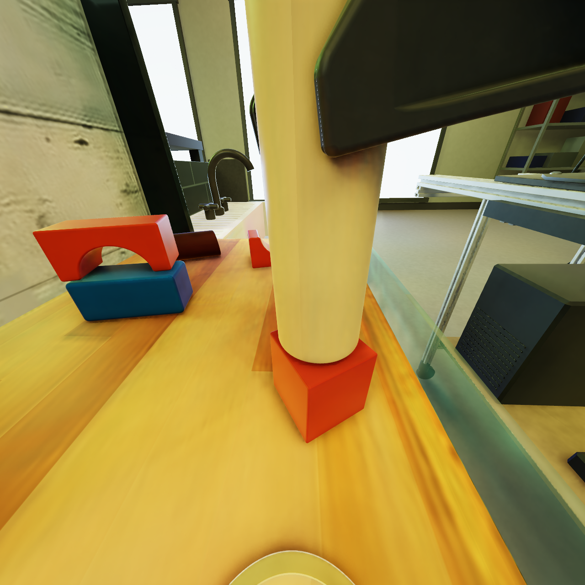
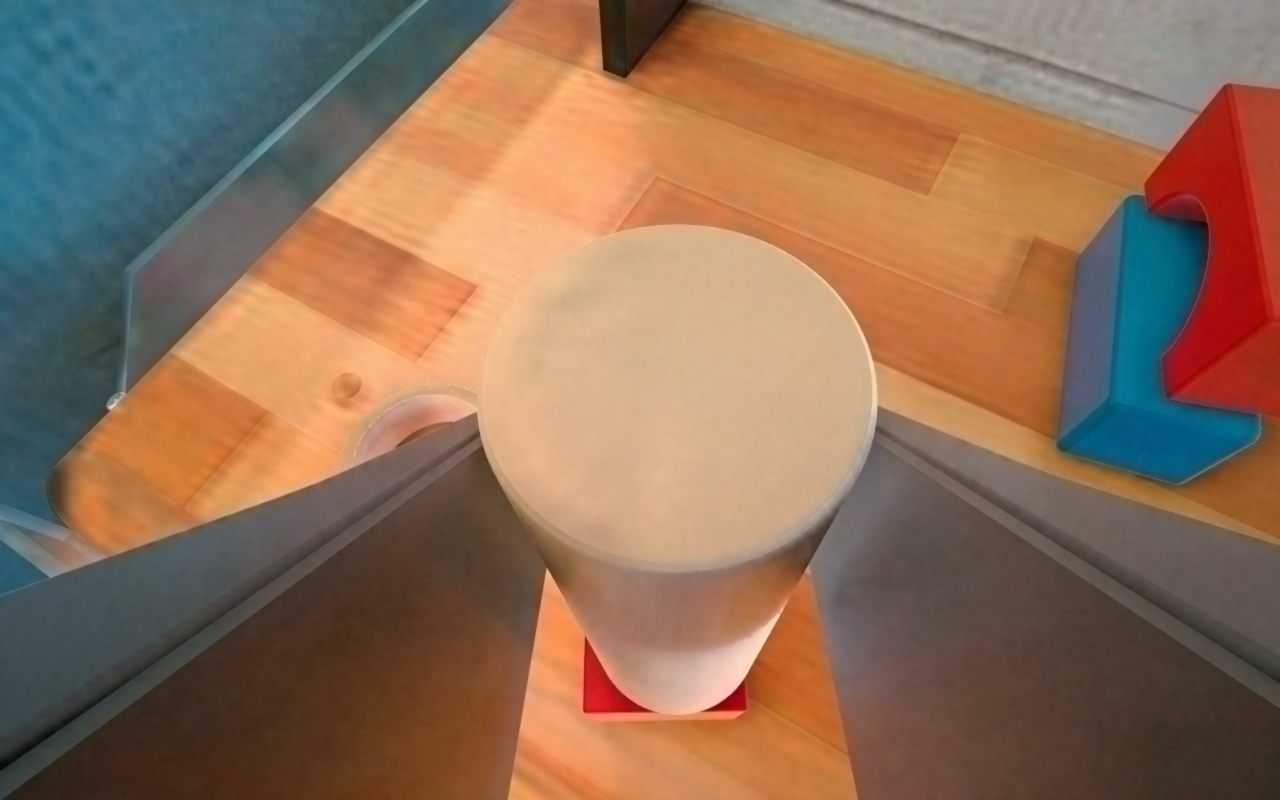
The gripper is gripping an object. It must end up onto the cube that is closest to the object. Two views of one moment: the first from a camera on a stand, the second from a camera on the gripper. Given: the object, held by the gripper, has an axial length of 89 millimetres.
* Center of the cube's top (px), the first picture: (320, 341)
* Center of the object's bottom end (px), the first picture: (317, 333)
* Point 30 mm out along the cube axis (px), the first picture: (325, 265)
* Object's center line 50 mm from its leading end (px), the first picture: (320, 182)
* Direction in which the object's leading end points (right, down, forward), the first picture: [0.04, 0.86, 0.52]
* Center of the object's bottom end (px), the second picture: (675, 627)
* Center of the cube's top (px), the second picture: (663, 628)
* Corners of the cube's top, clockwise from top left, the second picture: (585, 553), (737, 550), (749, 711), (581, 714)
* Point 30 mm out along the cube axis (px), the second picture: (660, 592)
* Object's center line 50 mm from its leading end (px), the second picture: (675, 541)
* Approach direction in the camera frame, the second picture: [0.04, 0.45, 0.89]
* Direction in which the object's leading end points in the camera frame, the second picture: [0.04, 0.48, 0.88]
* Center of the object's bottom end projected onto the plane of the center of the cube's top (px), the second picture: (675, 629)
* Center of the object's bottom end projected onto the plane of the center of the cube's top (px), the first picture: (317, 337)
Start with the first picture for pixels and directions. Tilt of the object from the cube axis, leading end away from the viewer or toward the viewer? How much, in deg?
Away, 1 deg
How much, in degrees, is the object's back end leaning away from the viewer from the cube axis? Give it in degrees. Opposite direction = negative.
-1
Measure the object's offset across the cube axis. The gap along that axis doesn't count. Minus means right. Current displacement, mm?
1.1 mm
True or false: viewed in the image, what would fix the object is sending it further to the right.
True
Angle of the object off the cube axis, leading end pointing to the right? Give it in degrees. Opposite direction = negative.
1
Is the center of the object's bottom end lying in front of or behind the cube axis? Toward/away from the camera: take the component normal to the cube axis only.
Behind
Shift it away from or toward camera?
Toward
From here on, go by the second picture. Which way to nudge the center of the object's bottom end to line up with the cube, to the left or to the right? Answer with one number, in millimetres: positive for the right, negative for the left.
-2.3
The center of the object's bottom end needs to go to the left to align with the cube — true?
Yes
